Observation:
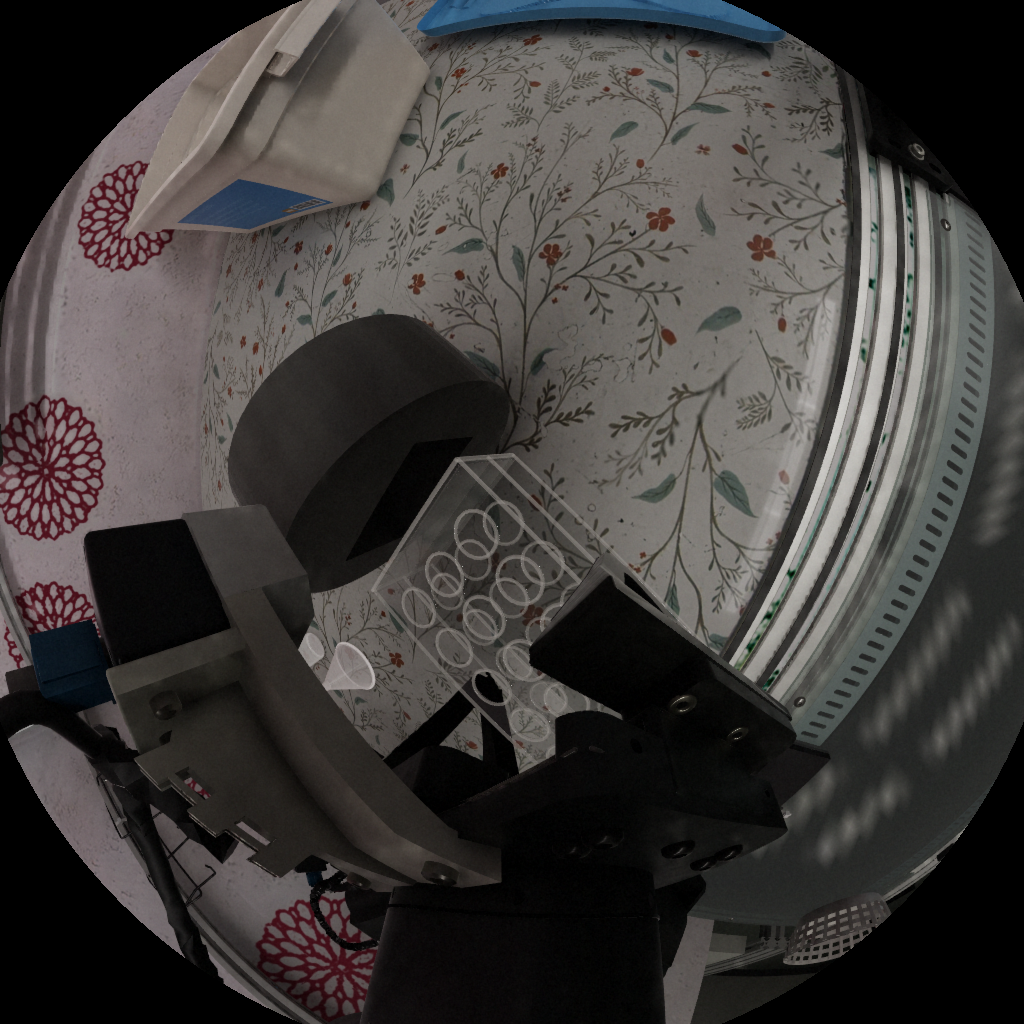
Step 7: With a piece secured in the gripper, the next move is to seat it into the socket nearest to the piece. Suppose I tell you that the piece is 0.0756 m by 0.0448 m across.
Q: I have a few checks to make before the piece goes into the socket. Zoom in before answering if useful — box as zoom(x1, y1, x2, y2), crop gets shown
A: zoom(260, 260, 690, 690)
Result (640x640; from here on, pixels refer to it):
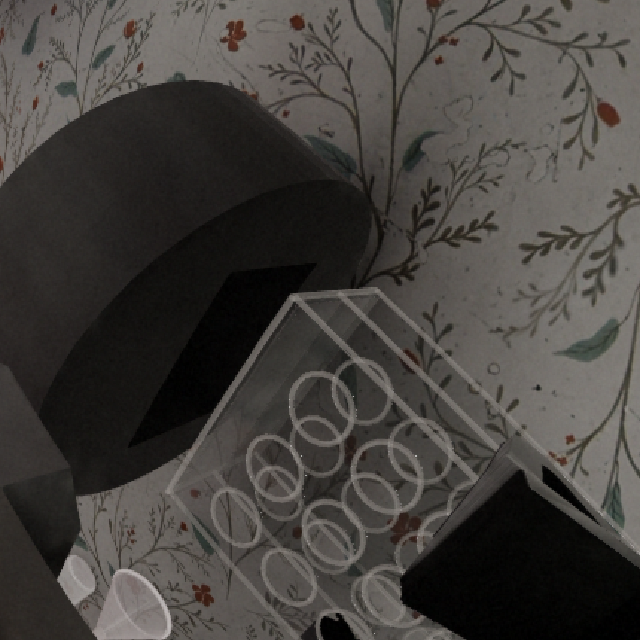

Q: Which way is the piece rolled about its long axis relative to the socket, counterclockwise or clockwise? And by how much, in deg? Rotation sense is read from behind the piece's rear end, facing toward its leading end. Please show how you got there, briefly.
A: Across its leading end, its midline runs from (212, 470) to (339, 288)
Matched to the socket, that would run from (213, 469) to (338, 288)
So it's rolled about 1° clockwise
Answer: Clockwise, 1°

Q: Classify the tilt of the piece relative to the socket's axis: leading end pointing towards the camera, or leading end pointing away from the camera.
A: Away

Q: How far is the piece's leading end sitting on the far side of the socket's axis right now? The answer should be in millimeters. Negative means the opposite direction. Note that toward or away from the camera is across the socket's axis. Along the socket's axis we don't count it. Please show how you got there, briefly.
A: Leading end at (267, 389), socket at (218, 356)
Gap along the axis ≈ 24.7 mm
Pushed straight in, it lands at (214, 330)
Its miss has a component of 22.0 px towards the camera
Scale that way ≈ 1.16 px/mm
Offset = 22.0 / 1.16 = 19.0 mm
Answer: -19.0

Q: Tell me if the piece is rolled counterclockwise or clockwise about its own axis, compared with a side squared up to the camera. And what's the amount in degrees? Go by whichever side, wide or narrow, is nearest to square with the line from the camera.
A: Counterclockwise, 35°
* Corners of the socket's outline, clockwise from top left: (230, 272), (317, 263), (211, 412), (126, 448)
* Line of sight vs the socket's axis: 70°
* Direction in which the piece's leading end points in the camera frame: [-0.69, -0.69, 0.22]
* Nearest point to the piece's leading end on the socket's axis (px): (267, 410)
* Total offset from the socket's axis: 19.5 mm
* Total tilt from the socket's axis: 4°
